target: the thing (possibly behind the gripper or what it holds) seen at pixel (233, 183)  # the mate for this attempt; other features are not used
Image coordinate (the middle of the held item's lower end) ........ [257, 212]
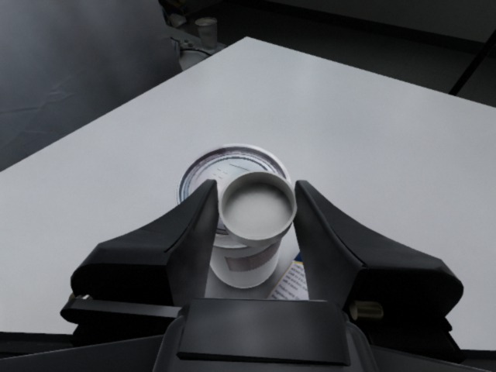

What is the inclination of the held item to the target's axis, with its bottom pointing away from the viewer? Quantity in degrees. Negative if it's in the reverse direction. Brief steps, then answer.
If it were straight, the held item would be seen about 30° from end-on
It's seen about 29° from end-on
Its top leans 30 - 29 = 1° toward the viewer, so its bottom points away from the viewer
=> 1

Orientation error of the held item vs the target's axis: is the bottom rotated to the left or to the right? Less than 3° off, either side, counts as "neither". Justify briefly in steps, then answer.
Bottom at [257, 212]
10 mm back along its center line: [257, 202]
If it were straight, that would be at [257, 202]
The difference has a component of 0.2 px to the right
At about 2.03 px/mm, that's 0.2 / 2.03 = 0.1 mm
Its top leans asin(0.1 / 10) = 1° that way, so its bottom points to the left
=> neither

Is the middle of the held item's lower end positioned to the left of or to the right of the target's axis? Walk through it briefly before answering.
Bottom at [257, 212], target at [233, 183]
Gap along the axis ≈ 8.3 mm
Pushed straight on, it lands at [257, 219]
Its miss has a component of 21.0 px to the right
Scale that way ≈ 1.68 px/mm
Offset = 21.0 / 1.68 = 12.5 mm
=> Right

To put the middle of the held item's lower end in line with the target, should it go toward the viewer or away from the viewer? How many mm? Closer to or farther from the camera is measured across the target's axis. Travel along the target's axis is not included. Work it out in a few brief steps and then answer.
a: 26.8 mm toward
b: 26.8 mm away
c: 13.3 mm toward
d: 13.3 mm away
Bottom at [257, 212], target at [233, 183]
Gap along the axis ≈ 8.3 mm
Pushed straight on, it lands at [257, 219]
Its miss has a component of 38.1 px toward the viewer
Scale that way ≈ 1.42 px/mm
Offset = 38.1 / 1.42 = 26.8 mm
=> b

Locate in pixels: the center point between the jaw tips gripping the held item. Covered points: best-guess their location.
[257, 191]

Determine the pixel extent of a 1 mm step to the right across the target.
1.6

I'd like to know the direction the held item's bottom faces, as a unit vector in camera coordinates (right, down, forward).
[0.03, 0.59, 0.81]

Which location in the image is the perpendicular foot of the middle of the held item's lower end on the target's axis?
[231, 175]

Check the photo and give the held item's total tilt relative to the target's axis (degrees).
1
